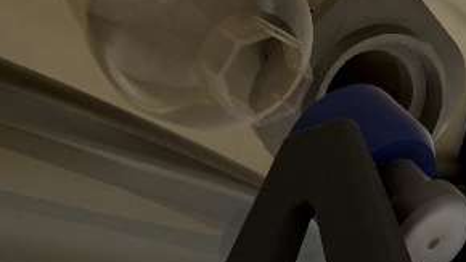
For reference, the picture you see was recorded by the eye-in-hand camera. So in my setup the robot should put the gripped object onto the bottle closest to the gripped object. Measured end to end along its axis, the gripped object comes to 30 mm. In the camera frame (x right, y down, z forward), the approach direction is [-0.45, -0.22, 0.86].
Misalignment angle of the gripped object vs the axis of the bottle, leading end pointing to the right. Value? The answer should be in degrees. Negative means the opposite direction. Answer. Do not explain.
-7
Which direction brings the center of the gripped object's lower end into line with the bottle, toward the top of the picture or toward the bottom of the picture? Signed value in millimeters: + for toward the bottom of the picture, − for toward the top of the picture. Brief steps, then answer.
Leading end at (341, 142), bottle at (267, 78)
Gap along the axis ≈ 17.4 mm
Pushed straight on, it lands at (307, 113)
Its miss has a component of 41.5 px toward the bottom of the picture
Scale that way ≈ 4.44 px/mm
Offset = 41.5 / 4.44 = 9.3 mm
Answer: -9.3
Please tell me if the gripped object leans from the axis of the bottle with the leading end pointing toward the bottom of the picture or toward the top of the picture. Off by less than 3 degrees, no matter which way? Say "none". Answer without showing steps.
up
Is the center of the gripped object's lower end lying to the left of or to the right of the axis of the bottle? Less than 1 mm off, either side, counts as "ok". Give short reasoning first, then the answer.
Leading end at (341, 142), bottle at (267, 78)
Gap along the axis ≈ 17.4 mm
Pushed straight on, it lands at (307, 113)
Its miss has a component of 39.6 px to the right
Scale that way ≈ 4.49 px/mm
Offset = 39.6 / 4.49 = 8.8 mm
Answer: right
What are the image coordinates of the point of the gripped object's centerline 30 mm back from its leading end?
(433, 243)
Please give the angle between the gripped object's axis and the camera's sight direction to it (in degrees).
49 degrees
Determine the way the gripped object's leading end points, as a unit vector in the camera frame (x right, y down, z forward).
[-0.54, -0.44, 0.72]
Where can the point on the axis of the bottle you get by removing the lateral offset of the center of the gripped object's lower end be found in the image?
(297, 104)
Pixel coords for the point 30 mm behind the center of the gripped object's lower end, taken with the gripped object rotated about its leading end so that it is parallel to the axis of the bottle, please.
(419, 210)
